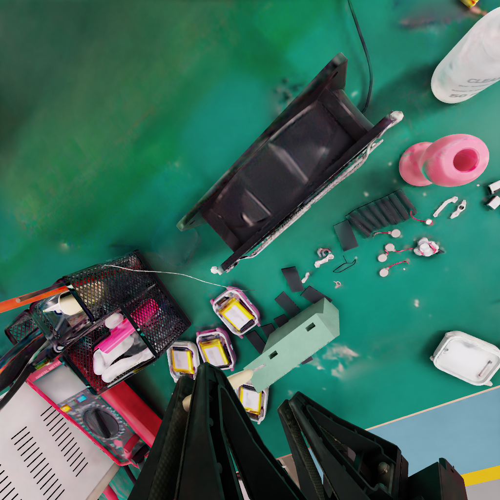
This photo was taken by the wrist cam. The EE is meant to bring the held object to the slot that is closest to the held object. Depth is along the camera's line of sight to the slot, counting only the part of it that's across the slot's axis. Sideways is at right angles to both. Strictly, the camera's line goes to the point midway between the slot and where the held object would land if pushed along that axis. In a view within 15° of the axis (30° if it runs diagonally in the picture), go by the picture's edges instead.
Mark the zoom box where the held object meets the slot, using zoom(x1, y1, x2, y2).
zoom(220, 310, 320, 410)
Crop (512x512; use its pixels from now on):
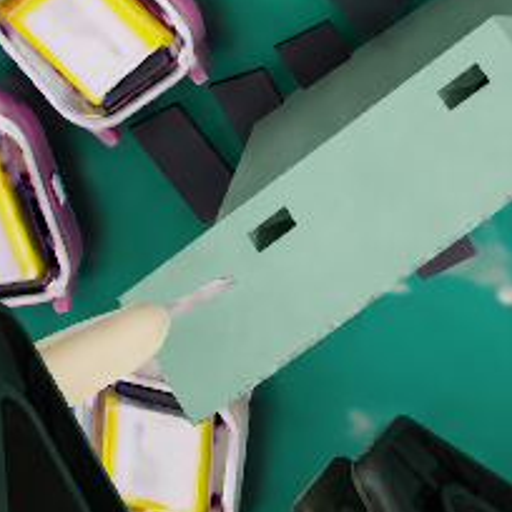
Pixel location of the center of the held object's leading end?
(228, 280)
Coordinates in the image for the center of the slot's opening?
(271, 229)
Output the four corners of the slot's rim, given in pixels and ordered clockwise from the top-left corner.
(246, 234), (284, 205), (297, 225), (258, 253)
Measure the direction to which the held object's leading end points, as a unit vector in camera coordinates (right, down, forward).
[0.35, 0.19, 0.91]
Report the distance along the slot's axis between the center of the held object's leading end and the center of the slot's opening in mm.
12.9 mm
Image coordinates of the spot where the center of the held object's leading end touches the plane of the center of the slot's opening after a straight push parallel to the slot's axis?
(257, 266)
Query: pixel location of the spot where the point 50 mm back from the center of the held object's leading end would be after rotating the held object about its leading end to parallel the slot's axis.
(72, 350)
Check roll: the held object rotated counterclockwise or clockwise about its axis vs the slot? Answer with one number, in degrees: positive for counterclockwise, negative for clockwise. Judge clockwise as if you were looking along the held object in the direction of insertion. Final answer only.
-16
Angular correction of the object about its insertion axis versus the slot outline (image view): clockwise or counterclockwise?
counterclockwise
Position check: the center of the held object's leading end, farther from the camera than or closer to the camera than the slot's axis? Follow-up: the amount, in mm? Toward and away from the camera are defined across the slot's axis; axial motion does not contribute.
Farther, 4.1 mm
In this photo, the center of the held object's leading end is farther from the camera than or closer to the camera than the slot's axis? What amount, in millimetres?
Farther, 4.1 mm
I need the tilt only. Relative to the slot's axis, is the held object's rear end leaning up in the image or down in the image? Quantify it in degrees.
Down, 1 degree
